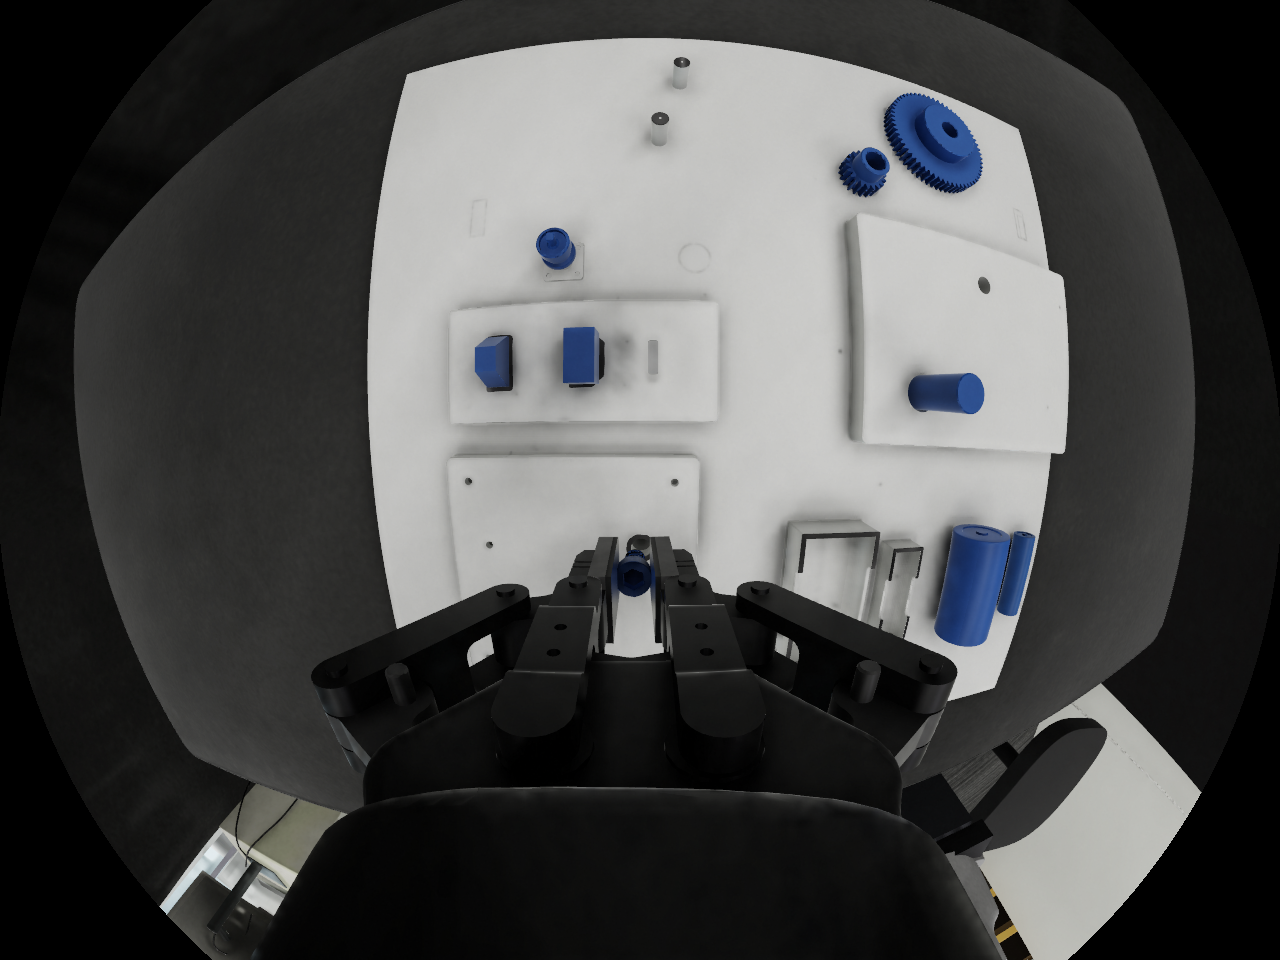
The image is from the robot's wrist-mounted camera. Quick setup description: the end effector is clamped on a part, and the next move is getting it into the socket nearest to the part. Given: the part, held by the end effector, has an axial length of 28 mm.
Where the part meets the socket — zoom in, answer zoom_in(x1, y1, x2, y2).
zoom_in(570, 510, 670, 610)
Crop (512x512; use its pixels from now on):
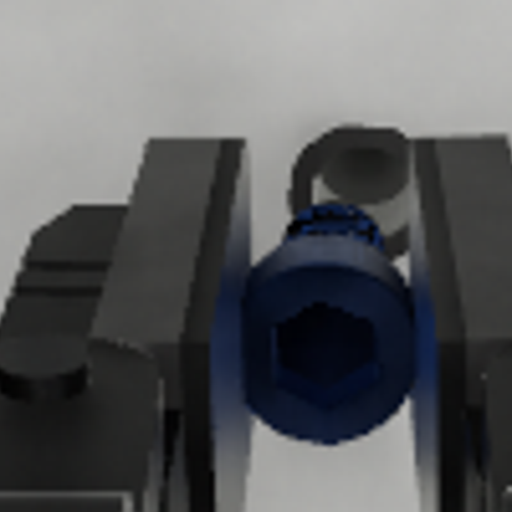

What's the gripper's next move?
Swing the part's rear end 6.2° further from the camera, pivoting on its leading end. Move the part 2.3 mm to the right and 0.8 mm further from the camera. Then slide it straight in.

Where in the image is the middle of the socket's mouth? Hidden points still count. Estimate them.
(364,196)

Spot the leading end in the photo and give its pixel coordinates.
(332,250)

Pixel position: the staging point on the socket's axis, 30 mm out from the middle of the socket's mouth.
(358,332)

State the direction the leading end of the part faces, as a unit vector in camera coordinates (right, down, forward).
[0.00, -0.07, 1.00]

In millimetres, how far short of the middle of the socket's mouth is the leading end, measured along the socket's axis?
15.5 mm

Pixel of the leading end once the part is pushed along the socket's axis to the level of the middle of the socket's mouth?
(337,186)
